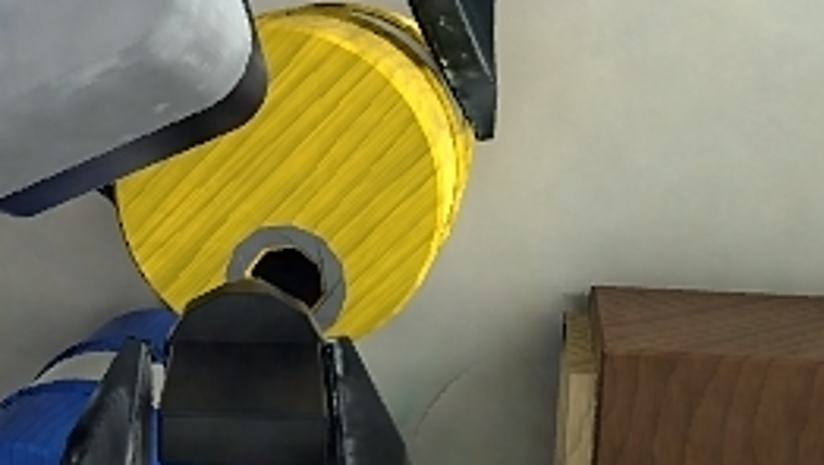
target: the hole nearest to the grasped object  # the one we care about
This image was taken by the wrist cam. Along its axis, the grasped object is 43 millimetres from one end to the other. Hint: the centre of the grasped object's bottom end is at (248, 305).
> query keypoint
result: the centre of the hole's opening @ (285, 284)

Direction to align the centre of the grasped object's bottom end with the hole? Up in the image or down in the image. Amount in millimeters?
down, 4 mm

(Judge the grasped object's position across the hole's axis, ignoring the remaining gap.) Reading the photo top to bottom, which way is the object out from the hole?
Toward the top

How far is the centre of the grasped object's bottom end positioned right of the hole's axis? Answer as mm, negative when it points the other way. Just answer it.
0

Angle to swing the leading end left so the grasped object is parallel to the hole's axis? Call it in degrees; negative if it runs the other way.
-14

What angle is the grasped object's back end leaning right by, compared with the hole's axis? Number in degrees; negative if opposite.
14

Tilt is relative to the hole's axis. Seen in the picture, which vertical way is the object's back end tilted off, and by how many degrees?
Down, 3°

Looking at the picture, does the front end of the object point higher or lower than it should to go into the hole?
higher

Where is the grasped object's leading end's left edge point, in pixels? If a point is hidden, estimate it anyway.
(215, 305)

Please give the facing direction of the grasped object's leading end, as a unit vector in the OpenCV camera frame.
[0.01, -0.33, 0.94]

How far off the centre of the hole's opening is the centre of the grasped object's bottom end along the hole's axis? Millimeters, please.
24 mm

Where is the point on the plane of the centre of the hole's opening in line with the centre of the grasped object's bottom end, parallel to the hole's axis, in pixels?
(283, 262)

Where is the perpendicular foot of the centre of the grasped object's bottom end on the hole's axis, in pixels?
(250, 330)
